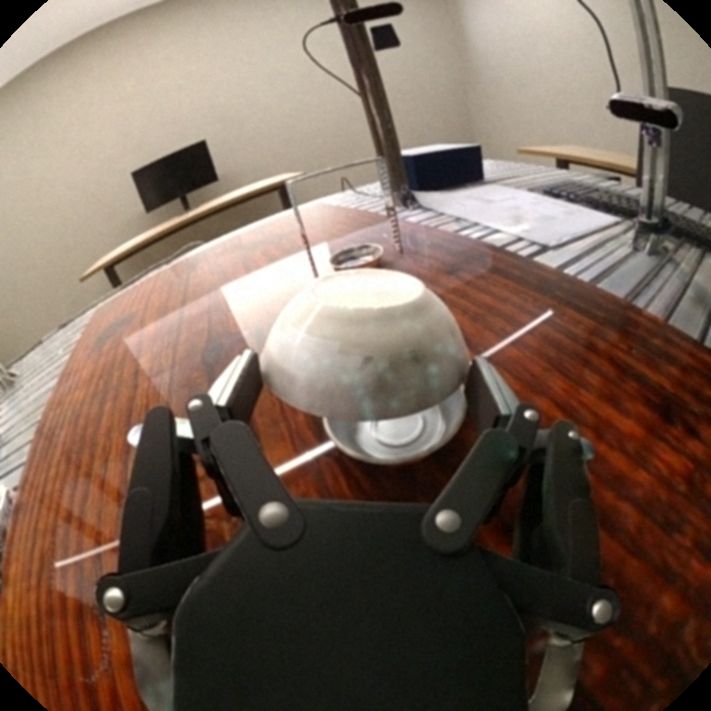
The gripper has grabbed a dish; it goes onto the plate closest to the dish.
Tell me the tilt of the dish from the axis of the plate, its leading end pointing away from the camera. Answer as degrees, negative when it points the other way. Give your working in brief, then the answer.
If it were straight, the dish would be seen about 53° from end-on
It's seen about 59° from end-on
Its back end leans 59 - 53 = 6° farther from the camera, so its leading end points closer to the camera
Final answer: -6
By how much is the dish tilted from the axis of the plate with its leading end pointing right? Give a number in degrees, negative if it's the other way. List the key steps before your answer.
Leading end at [365, 349]
30 mm back along its center line: [365, 290]
If it were straight, that would be at [351, 295]
The difference has a component of 14.8 px right
At about 2.34 px/mm, that's 14.8 / 2.34 = 6.3 mm
Its back end leans asin(6.3 / 30) = 12° that way, so its leading end points left
Final answer: -12
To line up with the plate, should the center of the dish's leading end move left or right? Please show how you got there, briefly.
Leading end at [365, 349], plate at [393, 399]
Gap along the axis ≈ 29.3 mm
Pushed straight on, it lands at [376, 392]
Its miss has a component of 14.6 px left
Scale that way ≈ 1.9 px/mm
Offset = 14.6 / 1.9 = 7.7 mm
Final answer: right
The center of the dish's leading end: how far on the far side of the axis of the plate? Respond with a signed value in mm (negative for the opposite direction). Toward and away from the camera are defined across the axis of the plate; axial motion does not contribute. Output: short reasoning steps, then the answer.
Leading end at [365, 349], plate at [393, 399]
Gap along the axis ≈ 29.3 mm
Pushed straight on, it lands at [376, 392]
Its miss has a component of 10.6 px farther from the camera
Scale that way ≈ 1.37 px/mm
Offset = 10.6 / 1.37 = 7.7 mm
Final answer: 7.7
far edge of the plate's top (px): [381, 353]
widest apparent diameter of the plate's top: 146 px
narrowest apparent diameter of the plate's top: 109 px
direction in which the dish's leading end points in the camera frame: [0.01, 0.85, 0.52]
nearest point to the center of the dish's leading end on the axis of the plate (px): [384, 356]
